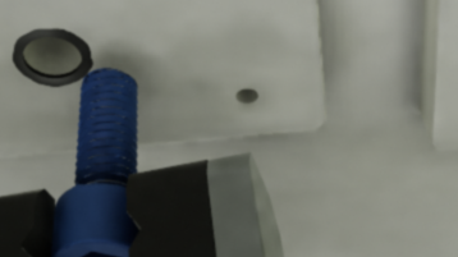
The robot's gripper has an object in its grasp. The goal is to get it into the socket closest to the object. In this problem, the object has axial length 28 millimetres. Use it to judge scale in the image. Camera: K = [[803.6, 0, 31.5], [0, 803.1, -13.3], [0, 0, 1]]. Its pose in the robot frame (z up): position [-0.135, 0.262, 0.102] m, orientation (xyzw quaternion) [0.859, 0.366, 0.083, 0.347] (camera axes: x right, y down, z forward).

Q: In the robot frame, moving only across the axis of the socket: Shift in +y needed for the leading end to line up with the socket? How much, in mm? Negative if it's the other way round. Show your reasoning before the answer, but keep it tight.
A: Move right ≈ -8.8 mm, along [0.74, 0.68, 0.00]
Move away from the camera ≈ 2.8 mm, along [0.68, -0.74, 0.00]
y: -8.8 × 0.68 + 2.8 × -0.74 = -8.1 mm
Final answer: -8.1
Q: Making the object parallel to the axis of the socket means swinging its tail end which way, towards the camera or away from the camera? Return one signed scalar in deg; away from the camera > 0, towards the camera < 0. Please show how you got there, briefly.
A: Leading end at [109, 84]
20 mm back along its center line: [104, 207]
If it were straight, that would be at [103, 202]
The difference has a component of 5.7 px away from the camera
At about 4.52 px/mm, that's 5.7 / 4.52 = 1.3 mm
Its tail end leans asin(1.3 / 20) = 4° that way, so its leading end points towards the camera
Final answer: -4
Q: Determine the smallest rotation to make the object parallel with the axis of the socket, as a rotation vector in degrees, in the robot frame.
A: [-2, -3, 0]
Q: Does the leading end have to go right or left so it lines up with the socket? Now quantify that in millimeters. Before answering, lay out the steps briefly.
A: Leading end at [109, 84], socket at [52, 58]
Gap along the axis ≈ 6.7 mm
Pushed straight in, it lands at [111, 50]
Its miss has a component of 58.0 px right
Scale that way ≈ 6.56 px/mm
Offset = 58.0 / 6.56 = 8.8 mm
Final answer: 8.8 mm left
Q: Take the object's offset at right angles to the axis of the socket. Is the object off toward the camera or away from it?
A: toward
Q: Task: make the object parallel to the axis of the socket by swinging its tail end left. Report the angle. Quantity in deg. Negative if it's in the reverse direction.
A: +1
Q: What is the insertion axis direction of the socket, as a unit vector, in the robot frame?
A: [0.00, 0.00, -1.00]
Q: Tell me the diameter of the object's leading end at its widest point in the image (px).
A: 56
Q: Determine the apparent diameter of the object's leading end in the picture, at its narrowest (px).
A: 35
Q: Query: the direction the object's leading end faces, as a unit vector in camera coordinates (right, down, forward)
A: [0.10, -0.70, 0.70]
